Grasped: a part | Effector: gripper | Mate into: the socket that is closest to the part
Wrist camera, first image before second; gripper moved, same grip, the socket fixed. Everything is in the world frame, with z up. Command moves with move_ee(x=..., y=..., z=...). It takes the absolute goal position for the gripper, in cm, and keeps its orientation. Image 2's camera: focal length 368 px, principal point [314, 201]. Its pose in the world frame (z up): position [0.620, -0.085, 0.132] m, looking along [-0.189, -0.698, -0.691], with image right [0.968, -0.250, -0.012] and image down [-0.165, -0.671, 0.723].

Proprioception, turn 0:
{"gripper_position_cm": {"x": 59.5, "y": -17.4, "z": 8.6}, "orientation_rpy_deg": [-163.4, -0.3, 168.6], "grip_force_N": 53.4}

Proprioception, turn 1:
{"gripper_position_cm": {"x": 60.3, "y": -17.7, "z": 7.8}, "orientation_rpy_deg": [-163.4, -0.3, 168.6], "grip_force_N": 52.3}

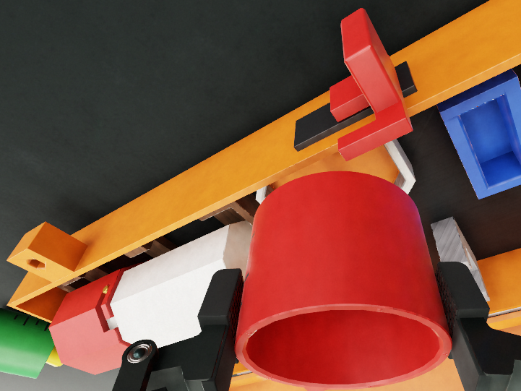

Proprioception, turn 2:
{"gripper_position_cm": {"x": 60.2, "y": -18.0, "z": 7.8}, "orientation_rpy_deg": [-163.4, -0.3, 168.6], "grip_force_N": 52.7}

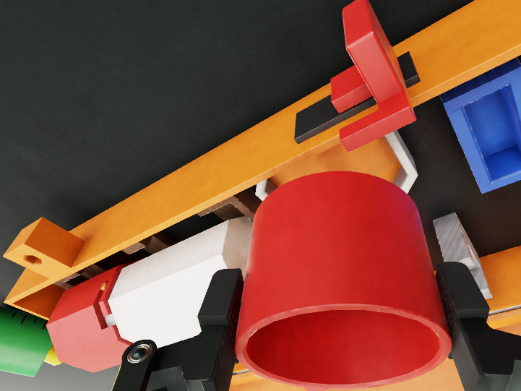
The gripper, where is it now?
{"x": 60.2, "y": -18.0, "z": 7.8}
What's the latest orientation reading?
[-163.4, -0.3, 168.6]
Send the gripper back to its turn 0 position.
move_ee(x=59.5, y=-17.4, z=8.6)
